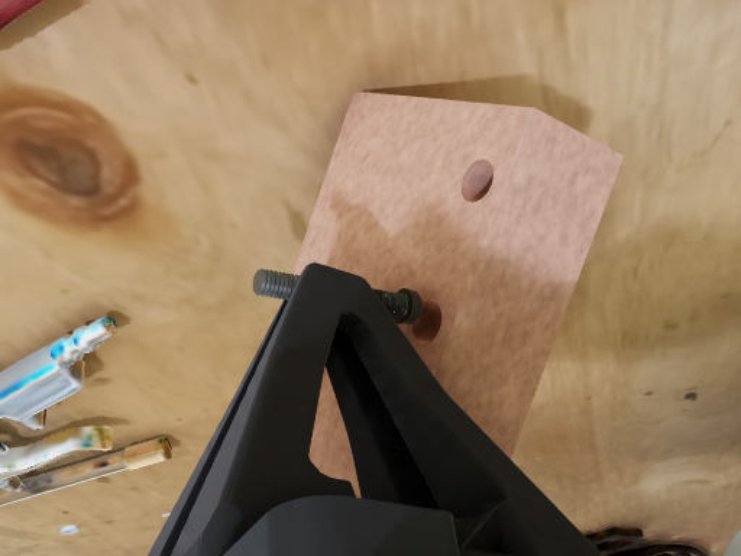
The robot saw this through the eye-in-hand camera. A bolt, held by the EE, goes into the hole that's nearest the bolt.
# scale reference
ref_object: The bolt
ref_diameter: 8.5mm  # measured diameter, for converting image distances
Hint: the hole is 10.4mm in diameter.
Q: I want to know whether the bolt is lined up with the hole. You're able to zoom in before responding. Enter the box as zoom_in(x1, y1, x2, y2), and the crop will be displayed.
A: zoom_in(330, 250, 480, 400)
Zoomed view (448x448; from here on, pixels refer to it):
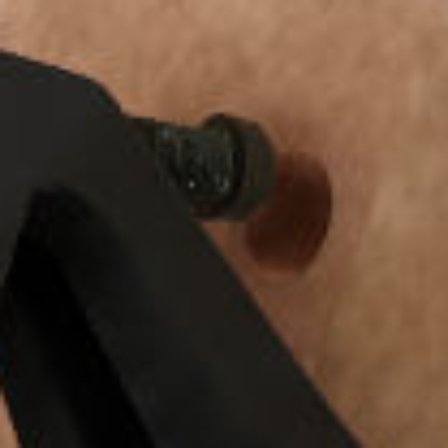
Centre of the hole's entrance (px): [287, 214]
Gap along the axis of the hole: 2 mm
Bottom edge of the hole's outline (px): [271, 278]
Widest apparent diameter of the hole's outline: 133 px
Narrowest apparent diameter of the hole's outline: 85 px
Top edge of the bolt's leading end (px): [264, 121]
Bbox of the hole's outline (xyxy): [245, 149, 332, 279]
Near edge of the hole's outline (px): [330, 225]
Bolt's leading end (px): [253, 173]
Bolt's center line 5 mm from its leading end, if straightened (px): [206, 161]
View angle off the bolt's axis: 54.1 degrees
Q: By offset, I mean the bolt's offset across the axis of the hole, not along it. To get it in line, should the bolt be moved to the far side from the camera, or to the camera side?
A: To the camera side, 3 mm.
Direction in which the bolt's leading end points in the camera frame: [0.83, 0.16, 0.53]
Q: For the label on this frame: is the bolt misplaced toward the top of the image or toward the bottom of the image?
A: Top
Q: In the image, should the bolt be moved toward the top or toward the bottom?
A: Bottom
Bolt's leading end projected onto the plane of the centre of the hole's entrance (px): [274, 179]
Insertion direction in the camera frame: [0.79, 0.22, 0.57]
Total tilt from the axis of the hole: 5.1 degrees
